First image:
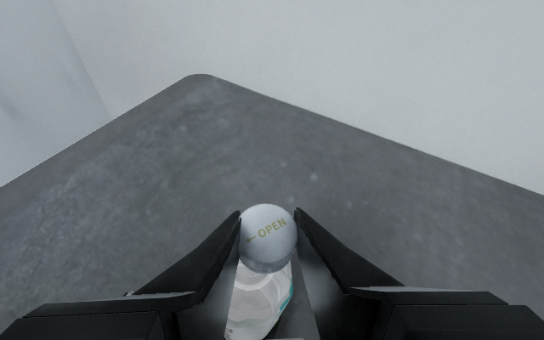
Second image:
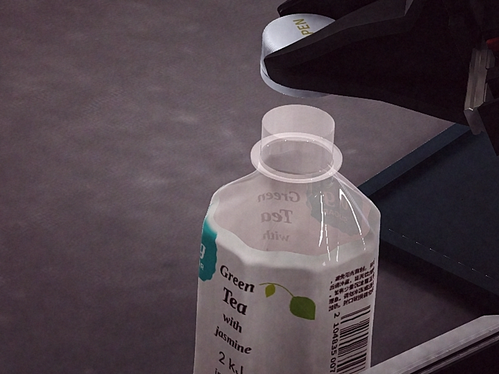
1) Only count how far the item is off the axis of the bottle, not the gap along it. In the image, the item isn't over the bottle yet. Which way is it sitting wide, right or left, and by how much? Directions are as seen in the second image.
Right, 1.2 mm
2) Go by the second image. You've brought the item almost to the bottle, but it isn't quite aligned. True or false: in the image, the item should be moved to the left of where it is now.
True
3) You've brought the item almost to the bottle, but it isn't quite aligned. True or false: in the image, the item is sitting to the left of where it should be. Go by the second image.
False
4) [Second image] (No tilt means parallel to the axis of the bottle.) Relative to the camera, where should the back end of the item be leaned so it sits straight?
Away from the camera
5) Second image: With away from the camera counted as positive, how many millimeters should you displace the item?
-6.9 mm
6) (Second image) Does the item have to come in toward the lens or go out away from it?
in
